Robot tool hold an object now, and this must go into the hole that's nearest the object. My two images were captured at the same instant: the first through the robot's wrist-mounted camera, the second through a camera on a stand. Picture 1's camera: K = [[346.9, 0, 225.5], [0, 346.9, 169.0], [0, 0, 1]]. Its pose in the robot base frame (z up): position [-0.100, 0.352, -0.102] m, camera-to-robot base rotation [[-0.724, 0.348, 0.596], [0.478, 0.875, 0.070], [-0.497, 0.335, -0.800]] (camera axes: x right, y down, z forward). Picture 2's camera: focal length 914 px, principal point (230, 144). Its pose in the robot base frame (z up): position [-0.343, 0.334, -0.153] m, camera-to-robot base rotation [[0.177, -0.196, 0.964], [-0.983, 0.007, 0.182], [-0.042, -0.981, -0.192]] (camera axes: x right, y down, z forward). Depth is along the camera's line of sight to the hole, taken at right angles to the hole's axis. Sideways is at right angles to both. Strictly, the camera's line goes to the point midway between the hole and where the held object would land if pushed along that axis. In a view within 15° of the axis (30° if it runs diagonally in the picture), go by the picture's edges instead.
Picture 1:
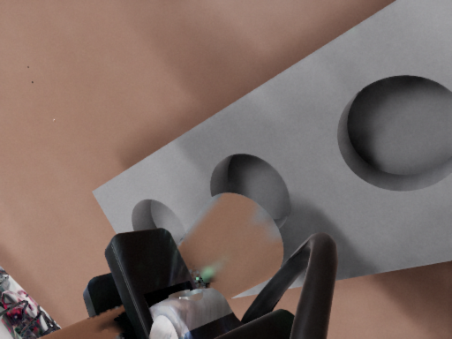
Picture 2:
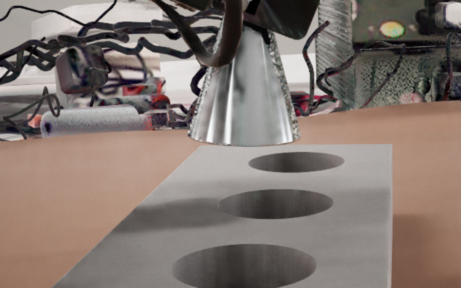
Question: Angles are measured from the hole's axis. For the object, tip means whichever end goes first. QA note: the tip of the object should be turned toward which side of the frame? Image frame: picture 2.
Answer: Right
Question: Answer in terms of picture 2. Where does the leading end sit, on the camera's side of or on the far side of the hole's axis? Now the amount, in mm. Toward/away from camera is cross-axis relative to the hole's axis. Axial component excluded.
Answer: 2.5 mm to the camera's side
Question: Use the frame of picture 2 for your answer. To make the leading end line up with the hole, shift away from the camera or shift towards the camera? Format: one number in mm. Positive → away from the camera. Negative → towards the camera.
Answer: 2.5
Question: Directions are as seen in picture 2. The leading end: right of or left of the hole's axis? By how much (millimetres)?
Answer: 11.2 mm left
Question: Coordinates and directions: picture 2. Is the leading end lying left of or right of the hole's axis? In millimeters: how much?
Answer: 11.2 mm left
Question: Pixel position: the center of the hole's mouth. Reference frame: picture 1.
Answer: (247, 196)
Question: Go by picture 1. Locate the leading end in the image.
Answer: (238, 238)
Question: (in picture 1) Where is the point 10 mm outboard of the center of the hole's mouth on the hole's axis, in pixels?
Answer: (238, 204)
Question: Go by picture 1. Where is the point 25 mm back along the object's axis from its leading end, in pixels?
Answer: (205, 267)
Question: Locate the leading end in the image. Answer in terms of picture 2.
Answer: (244, 136)
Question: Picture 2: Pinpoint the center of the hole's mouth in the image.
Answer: (275, 203)
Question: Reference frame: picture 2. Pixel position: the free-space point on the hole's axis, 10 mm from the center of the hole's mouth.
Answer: (274, 178)
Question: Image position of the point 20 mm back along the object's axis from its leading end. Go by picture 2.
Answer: (245, 84)
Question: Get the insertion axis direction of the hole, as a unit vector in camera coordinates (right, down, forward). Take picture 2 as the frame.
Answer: [0.04, 0.98, 0.19]
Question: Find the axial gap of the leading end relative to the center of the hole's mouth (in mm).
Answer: 27.7
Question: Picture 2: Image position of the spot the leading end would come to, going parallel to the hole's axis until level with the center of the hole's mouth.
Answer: (247, 205)
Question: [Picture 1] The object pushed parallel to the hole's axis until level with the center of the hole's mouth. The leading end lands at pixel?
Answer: (263, 211)
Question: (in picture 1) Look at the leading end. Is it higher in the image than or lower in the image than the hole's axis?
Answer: lower
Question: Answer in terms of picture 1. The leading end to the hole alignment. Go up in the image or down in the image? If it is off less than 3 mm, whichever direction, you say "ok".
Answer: up
